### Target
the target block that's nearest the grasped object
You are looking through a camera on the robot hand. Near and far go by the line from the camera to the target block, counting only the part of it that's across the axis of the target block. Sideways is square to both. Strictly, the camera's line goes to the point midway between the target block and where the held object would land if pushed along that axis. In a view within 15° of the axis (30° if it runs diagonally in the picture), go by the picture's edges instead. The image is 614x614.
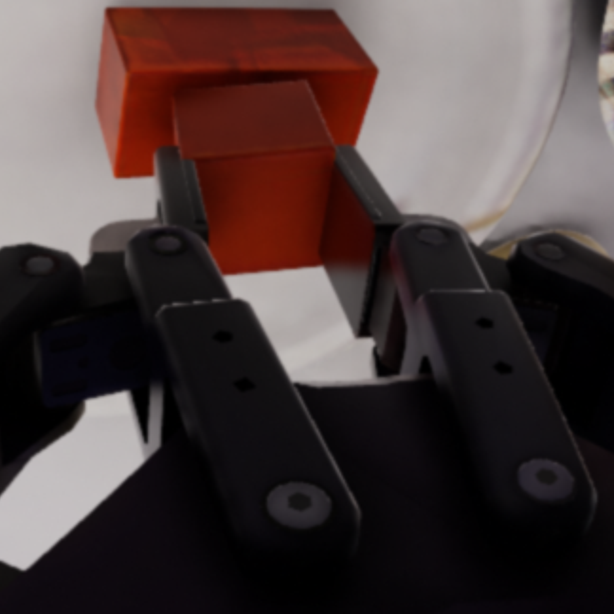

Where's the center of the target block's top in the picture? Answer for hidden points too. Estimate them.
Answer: (248, 124)
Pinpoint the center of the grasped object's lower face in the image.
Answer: (241, 142)
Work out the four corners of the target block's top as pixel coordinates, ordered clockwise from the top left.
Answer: (126, 71), (381, 68), (349, 169), (113, 180)
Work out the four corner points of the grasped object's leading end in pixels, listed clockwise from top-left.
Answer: (171, 90), (307, 78), (304, 190), (178, 201)
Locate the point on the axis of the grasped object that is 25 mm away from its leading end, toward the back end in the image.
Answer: (257, 208)
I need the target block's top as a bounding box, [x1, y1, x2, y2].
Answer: [113, 68, 381, 180]
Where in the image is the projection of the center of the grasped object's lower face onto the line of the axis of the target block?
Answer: (255, 137)
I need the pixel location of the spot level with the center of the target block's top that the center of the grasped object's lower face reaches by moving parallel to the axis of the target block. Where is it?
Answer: (234, 128)
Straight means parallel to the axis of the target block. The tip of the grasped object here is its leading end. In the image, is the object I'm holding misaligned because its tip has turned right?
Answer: Yes
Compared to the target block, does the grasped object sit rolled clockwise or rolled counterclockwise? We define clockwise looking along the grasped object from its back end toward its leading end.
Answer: Counterclockwise
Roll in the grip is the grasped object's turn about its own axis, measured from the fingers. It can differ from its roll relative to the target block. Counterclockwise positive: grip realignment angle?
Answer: -6°
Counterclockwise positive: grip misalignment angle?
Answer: +6°
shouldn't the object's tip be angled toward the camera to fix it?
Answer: yes
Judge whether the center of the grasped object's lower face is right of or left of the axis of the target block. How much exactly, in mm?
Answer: Left, 3.2 mm
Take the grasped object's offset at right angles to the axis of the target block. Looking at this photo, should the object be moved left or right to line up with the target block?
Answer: It should be moved right.
